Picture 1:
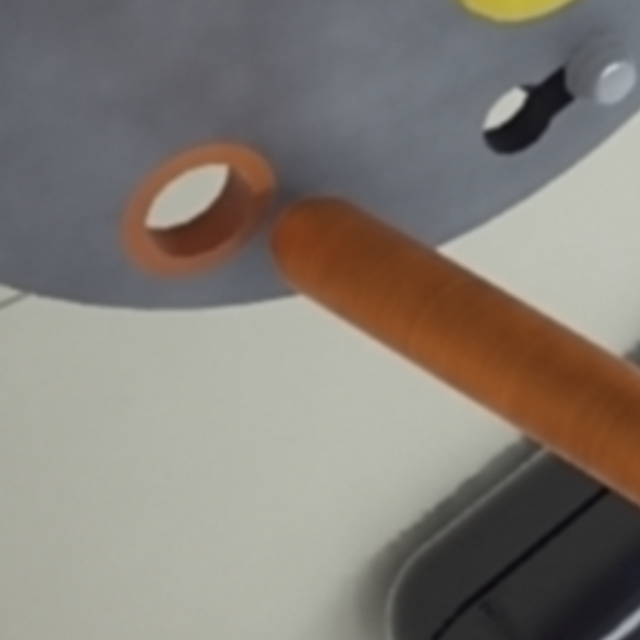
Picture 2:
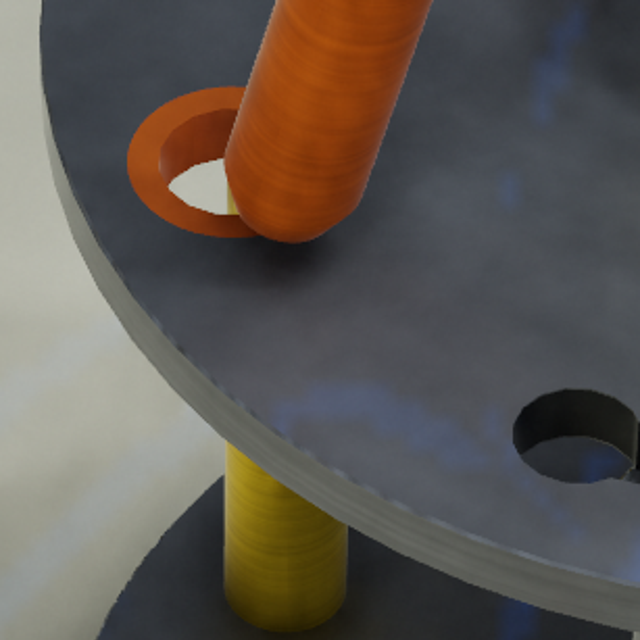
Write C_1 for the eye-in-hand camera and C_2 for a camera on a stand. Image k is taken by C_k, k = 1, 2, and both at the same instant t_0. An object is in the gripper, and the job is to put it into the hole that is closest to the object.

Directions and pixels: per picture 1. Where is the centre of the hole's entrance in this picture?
(200, 211)
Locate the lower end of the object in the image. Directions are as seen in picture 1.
(299, 231)
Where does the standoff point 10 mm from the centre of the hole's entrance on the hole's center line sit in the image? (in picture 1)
(244, 262)
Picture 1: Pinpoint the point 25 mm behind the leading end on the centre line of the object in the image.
(448, 321)
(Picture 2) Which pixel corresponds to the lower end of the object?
(283, 204)
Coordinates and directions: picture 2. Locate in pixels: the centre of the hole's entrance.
(233, 161)
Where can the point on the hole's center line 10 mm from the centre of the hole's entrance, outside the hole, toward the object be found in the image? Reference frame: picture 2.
(234, 77)
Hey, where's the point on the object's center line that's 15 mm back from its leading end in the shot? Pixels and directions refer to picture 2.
(325, 84)
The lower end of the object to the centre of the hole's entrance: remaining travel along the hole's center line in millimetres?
4.5 mm
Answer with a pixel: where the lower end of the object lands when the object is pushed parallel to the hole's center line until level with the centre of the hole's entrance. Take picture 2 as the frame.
(282, 241)
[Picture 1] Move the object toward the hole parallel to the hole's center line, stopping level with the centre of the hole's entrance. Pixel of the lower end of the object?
(280, 209)
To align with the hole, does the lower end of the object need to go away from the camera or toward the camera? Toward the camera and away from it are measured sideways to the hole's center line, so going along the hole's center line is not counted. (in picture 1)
Toward
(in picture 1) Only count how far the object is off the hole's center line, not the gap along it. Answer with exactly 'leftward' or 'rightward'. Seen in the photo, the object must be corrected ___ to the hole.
leftward
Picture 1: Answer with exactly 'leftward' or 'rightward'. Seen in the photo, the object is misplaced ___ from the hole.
rightward
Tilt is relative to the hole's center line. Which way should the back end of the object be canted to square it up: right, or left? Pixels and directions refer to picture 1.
It should be canted left.
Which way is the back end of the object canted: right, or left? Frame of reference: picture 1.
It's canted right.
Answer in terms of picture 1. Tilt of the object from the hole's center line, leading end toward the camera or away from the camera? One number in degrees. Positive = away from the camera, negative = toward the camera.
2
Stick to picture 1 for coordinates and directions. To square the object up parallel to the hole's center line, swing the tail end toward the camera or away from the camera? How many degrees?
2° away
